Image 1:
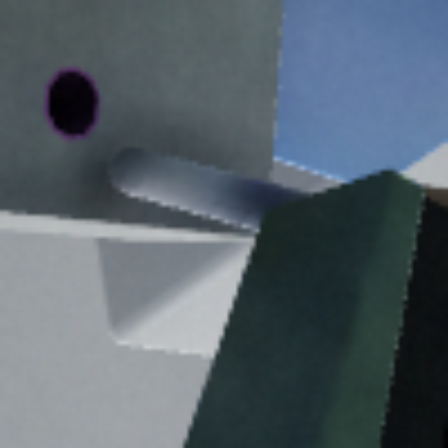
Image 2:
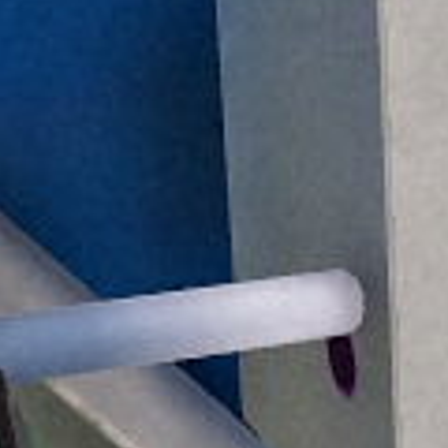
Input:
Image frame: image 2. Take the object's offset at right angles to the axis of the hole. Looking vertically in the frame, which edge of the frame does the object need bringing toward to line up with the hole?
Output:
The bottom edge

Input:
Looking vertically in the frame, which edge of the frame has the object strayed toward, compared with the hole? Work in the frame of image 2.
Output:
The top edge

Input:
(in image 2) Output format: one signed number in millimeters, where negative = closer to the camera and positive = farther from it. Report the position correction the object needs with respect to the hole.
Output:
9.5

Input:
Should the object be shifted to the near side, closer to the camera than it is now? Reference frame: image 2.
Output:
No

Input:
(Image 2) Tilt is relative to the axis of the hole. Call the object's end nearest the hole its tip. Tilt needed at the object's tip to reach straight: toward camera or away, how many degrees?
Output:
Toward, 12°

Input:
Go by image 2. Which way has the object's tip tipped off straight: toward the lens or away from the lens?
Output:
Away from the lens, by 12°.

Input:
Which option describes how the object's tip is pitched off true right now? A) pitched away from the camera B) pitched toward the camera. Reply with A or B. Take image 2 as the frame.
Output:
A
